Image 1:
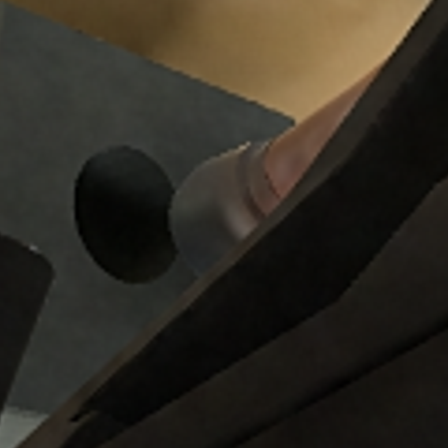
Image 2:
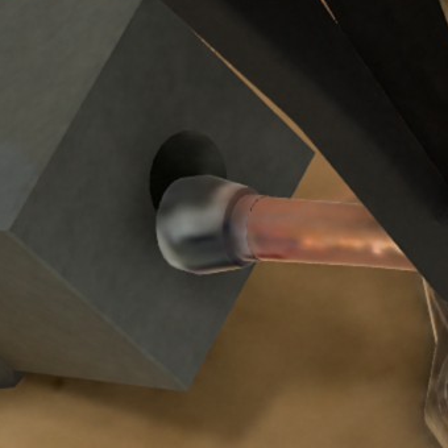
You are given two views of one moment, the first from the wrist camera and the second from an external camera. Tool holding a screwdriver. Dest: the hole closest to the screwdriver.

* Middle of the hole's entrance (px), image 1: (129, 214)
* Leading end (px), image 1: (210, 241)
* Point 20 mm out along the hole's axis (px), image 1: (265, 171)
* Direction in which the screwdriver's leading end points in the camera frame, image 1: [-0.61, 0.43, 0.67]
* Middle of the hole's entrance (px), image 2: (188, 181)
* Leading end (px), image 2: (172, 222)
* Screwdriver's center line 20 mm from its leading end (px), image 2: (291, 230)
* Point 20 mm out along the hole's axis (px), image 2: (283, 186)
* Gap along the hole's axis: 3.7 mm
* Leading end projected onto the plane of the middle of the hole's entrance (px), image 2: (155, 221)
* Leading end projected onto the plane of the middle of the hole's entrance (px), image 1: (186, 248)

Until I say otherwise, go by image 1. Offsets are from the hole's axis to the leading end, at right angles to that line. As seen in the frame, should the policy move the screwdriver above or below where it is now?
Above

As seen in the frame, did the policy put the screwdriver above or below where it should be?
Below

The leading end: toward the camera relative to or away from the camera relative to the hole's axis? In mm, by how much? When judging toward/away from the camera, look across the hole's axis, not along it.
6.4 mm away

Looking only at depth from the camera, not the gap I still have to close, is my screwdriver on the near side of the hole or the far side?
It's on the far side.

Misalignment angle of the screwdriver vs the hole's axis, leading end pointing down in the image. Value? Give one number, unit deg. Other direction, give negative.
+14

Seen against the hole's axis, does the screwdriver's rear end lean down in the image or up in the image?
Up
